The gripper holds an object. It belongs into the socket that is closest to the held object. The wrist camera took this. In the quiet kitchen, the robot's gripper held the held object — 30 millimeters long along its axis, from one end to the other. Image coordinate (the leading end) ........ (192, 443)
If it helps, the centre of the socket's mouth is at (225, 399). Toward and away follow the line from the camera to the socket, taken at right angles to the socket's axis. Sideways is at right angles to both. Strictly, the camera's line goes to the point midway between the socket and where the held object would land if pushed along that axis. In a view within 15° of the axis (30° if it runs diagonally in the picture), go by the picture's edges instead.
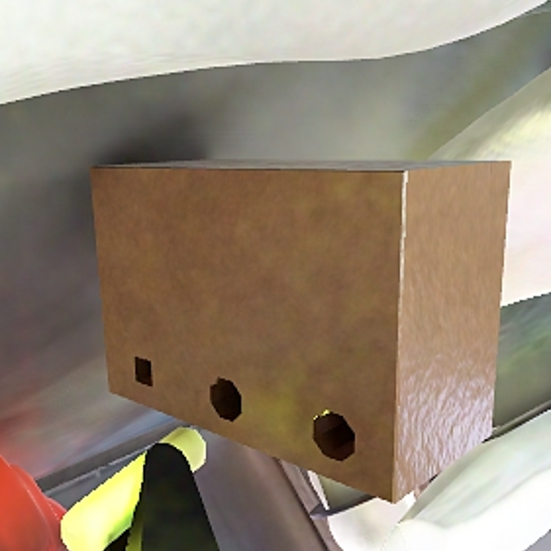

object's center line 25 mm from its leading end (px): (96, 519)
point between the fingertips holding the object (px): (155, 444)
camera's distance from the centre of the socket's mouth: 13.7 cm
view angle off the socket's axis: 50.1 degrees
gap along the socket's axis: 11.4 mm
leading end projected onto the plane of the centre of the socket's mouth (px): (235, 424)
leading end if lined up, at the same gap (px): (182, 416)
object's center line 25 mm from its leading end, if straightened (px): (77, 493)
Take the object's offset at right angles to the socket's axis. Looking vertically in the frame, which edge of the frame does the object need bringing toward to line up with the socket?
The top edge
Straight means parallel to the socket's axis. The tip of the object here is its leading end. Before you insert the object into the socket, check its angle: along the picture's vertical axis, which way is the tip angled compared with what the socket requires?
Up
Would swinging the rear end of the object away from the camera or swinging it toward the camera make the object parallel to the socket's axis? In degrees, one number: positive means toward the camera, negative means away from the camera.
-4.5
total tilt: 12.3 degrees
